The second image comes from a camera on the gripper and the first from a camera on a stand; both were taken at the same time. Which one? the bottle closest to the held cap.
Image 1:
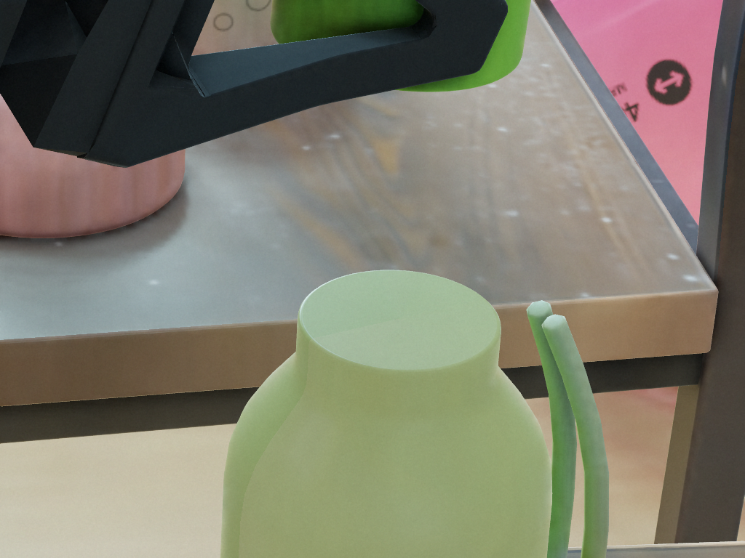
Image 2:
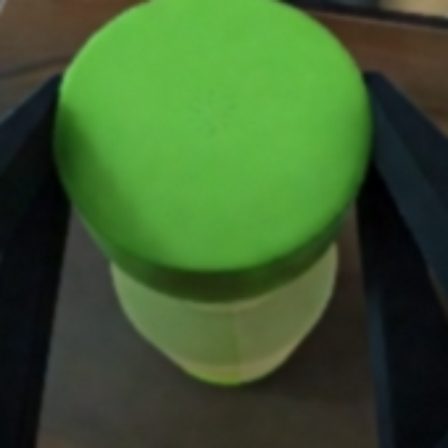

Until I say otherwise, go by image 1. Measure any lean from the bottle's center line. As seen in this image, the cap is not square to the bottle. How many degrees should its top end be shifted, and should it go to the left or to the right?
4 degrees, to the left
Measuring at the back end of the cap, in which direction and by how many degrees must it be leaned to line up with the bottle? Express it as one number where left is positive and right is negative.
+4°
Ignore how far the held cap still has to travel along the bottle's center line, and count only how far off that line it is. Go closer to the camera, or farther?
Farther.
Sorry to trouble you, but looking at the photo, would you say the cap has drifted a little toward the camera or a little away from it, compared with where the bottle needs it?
toward
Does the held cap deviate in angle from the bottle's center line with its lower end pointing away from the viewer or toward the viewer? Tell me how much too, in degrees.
1° toward
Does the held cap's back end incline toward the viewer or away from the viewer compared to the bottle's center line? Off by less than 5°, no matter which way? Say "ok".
ok
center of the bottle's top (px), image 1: x=399, y=318
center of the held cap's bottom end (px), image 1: x=395, y=40
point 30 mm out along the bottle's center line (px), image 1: x=408, y=186
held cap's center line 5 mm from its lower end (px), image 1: x=399, y=15
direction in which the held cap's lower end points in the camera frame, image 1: [-0.12, 0.87, 0.47]
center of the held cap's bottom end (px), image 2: x=215, y=170
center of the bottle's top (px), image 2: x=220, y=228
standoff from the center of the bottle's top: 0.062 m
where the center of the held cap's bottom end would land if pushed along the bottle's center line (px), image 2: x=222, y=246
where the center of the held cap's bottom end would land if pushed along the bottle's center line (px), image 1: x=378, y=322
